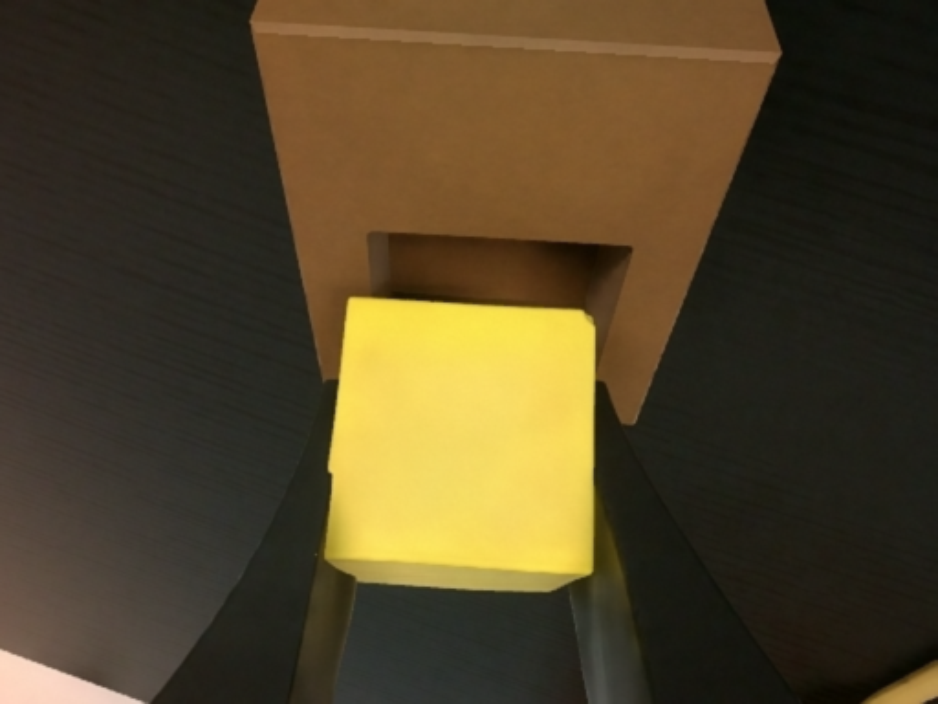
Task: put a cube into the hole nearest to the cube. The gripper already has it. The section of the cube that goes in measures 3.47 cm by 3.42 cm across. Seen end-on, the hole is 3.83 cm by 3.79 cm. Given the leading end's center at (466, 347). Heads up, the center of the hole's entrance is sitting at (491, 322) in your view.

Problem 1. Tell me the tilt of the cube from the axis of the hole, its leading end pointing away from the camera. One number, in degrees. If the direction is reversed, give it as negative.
-16
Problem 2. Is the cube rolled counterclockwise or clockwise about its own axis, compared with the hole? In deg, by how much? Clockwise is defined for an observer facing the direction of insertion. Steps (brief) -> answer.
Across its leading end, its midline runs from (357, 341) to (575, 353)
Matched to the hole, that would run from (357, 342) to (575, 352)
So it's rolled about 1° clockwise
=> 1 deg clockwise
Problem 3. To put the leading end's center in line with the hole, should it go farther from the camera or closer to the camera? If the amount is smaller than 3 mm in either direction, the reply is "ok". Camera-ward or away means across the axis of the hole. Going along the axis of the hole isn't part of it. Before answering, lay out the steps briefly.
Leading end at (466, 347), hole at (491, 322)
Gap along the axis ≈ 5.0 mm
Pushed straight in, it lands at (468, 322)
Its miss has a component of 1.6 px farther from the camera
Scale that way ≈ 3.91 px/mm
Offset = 1.6 / 3.91 = 0.4 mm
=> ok
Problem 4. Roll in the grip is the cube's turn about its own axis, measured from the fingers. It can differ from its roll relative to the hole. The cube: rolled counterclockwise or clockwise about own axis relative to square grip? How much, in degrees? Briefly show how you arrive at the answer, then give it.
Across its leading end, its midline runs from (357, 341) to (575, 353)
Square in the fingers, that would run from (357, 341) to (575, 352)
So it's rolled about 0°
=> 0 deg
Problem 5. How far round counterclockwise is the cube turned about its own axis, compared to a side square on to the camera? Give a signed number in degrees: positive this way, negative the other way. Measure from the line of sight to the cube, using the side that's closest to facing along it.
-2
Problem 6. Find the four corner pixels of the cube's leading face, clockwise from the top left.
(346, 294), (596, 308), (558, 387), (365, 377)
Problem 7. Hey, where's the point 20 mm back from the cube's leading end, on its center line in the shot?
(460, 472)
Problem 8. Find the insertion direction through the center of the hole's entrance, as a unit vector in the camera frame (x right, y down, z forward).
[0.05, -0.80, 0.60]
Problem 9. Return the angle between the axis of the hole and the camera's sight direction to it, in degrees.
51
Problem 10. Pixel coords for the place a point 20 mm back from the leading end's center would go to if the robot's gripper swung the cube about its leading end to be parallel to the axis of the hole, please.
(459, 459)
